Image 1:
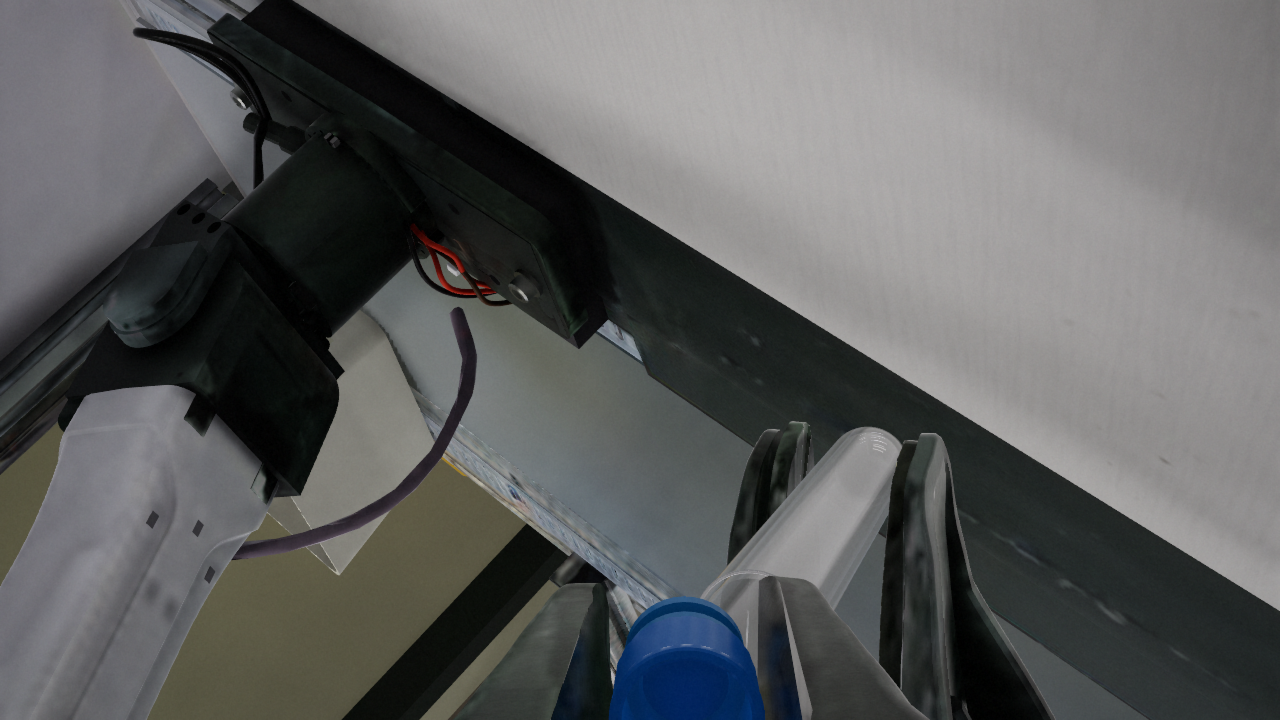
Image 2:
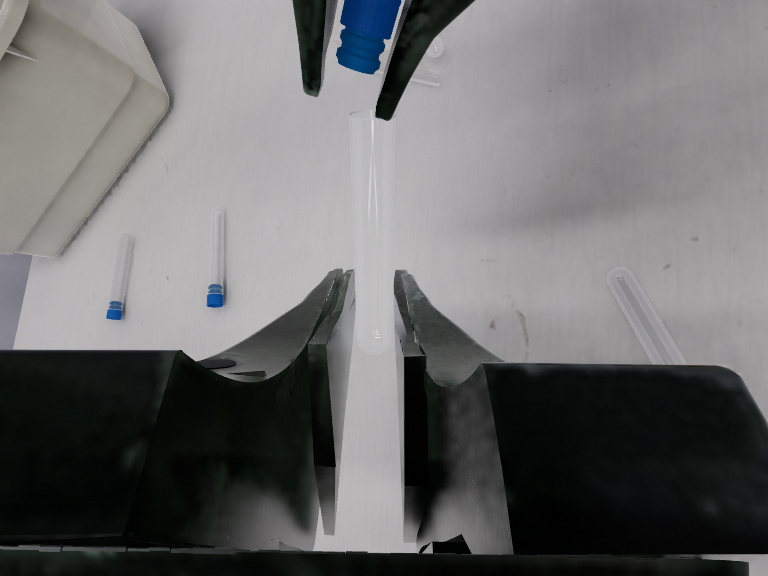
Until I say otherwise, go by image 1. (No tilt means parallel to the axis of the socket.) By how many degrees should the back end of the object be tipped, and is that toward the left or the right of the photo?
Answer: 16°, toward the left.
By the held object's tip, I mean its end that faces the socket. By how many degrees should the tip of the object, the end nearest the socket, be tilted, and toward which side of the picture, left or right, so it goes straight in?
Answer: 16° to the right
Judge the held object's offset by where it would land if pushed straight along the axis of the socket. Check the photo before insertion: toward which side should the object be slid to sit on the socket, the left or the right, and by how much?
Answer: The right, 4.0 mm
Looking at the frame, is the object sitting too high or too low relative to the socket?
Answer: Too high
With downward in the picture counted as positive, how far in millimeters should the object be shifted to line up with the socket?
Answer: +1.4 mm
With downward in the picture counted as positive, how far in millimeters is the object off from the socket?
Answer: -1.4 mm
